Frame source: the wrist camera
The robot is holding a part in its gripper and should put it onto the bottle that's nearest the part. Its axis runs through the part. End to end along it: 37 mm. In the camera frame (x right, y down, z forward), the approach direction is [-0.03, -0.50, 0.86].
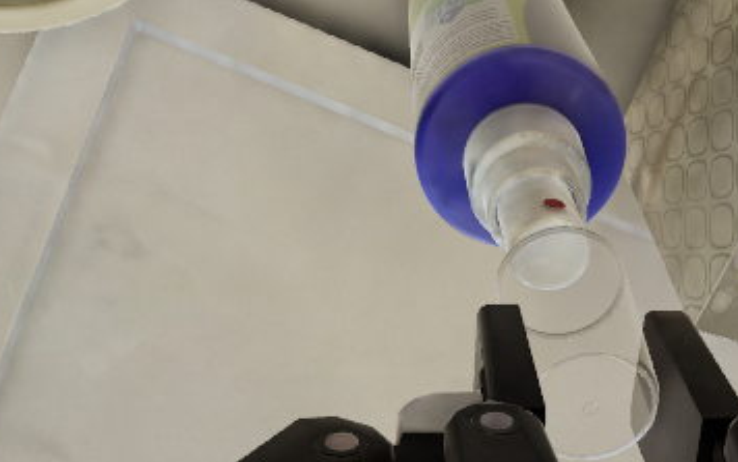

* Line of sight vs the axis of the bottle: 28°
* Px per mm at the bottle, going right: 5.2
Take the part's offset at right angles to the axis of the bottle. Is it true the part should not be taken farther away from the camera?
No
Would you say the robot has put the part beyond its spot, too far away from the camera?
No
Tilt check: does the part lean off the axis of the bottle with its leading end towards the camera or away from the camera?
Towards
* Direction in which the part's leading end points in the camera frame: [-0.02, -0.53, 0.85]
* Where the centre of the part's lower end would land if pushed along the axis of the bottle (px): (547, 238)
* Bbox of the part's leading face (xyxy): [496, 226, 624, 337]
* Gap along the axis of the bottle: 18 mm
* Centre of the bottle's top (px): (550, 256)
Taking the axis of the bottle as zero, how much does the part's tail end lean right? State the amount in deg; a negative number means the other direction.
-1
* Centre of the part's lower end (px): (560, 283)
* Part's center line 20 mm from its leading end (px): (575, 346)
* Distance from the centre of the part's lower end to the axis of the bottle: 4 mm
